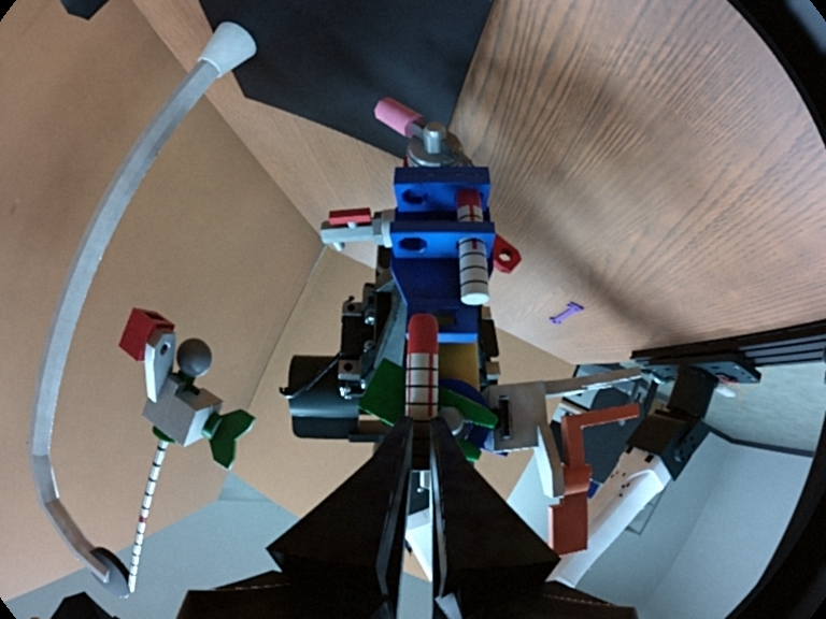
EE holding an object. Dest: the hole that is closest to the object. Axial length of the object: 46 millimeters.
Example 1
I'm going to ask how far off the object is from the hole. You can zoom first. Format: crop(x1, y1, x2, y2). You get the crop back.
crop(260, 170, 550, 460)
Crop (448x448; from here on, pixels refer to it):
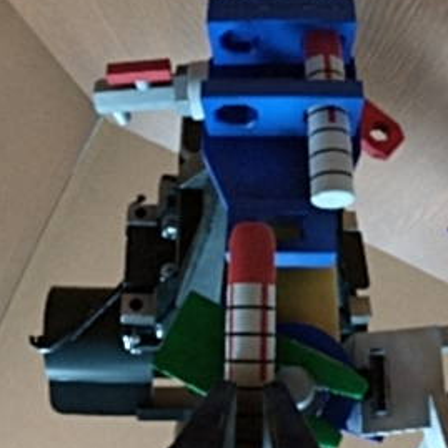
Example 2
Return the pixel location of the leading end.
[252, 226]
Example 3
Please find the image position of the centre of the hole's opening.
[237, 116]
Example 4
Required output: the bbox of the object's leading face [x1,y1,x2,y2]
[232, 221, 272, 230]
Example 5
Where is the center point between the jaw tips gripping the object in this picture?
[250, 402]
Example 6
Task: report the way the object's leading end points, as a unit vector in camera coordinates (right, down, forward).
[0.02, -0.97, 0.26]
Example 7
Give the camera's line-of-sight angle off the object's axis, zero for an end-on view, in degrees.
76
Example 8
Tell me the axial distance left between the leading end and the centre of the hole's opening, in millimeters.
27
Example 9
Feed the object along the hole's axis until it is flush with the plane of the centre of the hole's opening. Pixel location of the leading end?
[253, 106]
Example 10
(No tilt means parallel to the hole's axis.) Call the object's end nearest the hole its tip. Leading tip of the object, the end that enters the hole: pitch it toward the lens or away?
Away
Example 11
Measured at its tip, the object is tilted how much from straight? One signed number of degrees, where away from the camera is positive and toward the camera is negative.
-4°
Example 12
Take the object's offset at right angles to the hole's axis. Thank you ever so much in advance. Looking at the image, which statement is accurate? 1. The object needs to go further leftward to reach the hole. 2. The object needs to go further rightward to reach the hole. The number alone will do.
1
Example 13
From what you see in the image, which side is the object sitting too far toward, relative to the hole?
The right
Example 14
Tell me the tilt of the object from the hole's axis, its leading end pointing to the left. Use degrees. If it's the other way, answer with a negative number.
0
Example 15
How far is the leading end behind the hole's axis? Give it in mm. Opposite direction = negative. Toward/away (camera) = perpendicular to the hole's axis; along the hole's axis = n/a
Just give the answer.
-4
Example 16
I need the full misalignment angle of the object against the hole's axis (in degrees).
4
